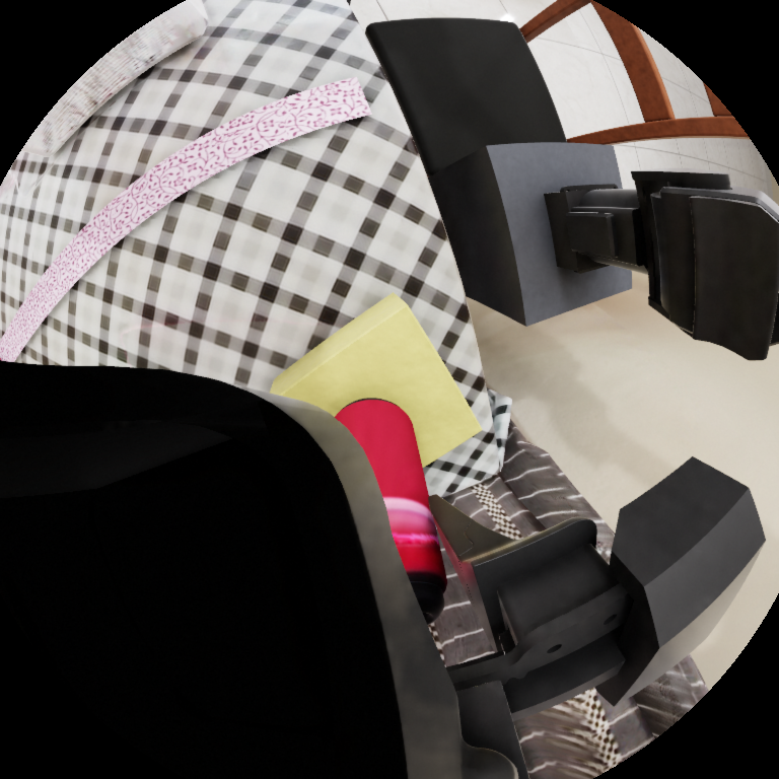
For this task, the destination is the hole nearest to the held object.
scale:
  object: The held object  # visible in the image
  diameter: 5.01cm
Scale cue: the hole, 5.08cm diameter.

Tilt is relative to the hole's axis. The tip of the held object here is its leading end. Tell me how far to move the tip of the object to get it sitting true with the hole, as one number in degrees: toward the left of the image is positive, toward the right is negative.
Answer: 3°
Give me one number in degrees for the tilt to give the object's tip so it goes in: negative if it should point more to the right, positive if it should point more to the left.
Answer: +3°
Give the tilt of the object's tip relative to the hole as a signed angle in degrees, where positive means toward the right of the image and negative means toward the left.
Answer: +3°
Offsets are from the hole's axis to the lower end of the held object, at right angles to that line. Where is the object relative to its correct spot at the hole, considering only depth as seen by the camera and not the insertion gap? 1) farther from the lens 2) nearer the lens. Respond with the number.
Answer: 2
